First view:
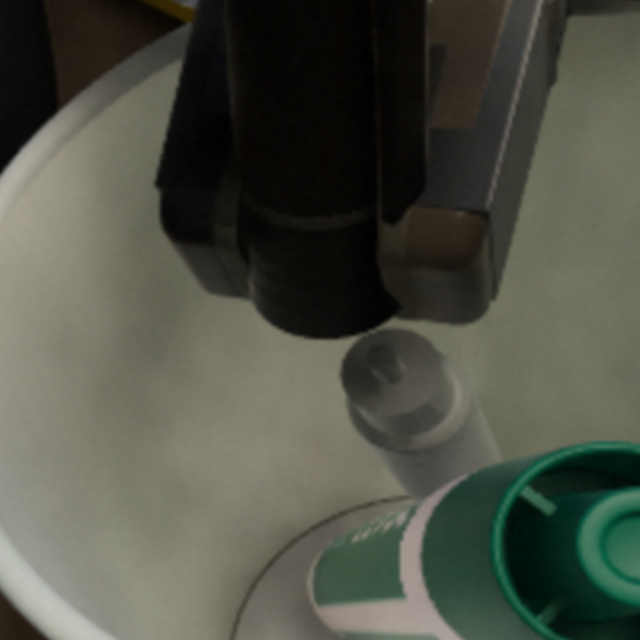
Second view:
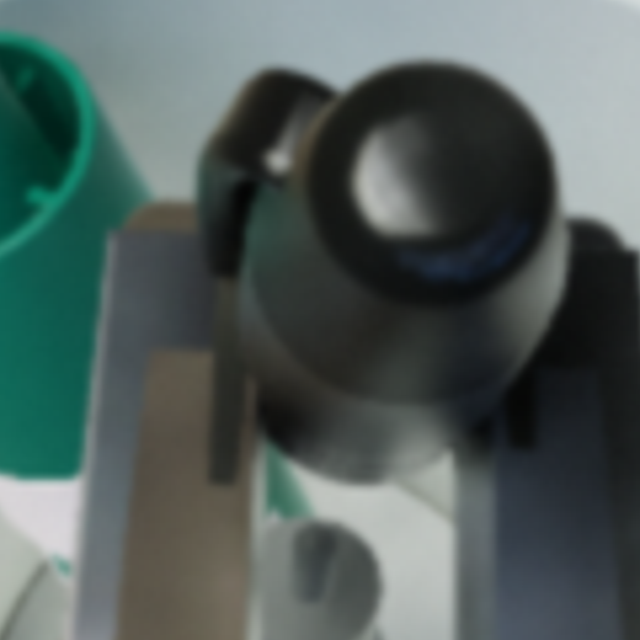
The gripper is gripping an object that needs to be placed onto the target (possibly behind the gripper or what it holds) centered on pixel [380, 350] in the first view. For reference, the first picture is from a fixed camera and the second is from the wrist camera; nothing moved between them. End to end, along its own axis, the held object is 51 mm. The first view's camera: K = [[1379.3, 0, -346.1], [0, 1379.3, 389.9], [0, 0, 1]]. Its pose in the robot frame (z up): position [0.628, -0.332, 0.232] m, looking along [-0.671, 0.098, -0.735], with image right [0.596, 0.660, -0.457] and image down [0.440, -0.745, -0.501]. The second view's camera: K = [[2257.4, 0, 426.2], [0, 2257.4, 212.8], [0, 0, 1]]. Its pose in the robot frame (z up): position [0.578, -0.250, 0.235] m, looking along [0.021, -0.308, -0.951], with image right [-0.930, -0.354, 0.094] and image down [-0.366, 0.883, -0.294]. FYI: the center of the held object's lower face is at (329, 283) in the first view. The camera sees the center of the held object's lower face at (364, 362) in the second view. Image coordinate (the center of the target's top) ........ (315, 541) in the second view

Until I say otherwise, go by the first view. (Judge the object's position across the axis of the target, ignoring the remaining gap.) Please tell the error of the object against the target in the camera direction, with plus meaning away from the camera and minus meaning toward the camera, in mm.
-5.1 mm
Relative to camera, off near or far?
Near
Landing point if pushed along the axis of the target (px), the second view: (341, 441)
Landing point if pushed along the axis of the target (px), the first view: (349, 400)
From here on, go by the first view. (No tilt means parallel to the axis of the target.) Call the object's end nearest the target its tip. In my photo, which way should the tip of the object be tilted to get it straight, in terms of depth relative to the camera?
Away from the camera
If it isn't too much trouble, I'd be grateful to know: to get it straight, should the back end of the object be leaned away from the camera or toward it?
Toward
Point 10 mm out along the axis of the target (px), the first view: (373, 292)
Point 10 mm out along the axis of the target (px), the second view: (324, 511)
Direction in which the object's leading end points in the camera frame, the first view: [0.38, 0.60, 0.70]
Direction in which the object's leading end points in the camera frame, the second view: [-0.06, 0.17, 0.98]
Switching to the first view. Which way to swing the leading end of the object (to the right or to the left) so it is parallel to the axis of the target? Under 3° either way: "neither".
Right
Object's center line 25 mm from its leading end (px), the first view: (317, 52)
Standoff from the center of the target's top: 19.9 mm
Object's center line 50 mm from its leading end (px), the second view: (429, 172)
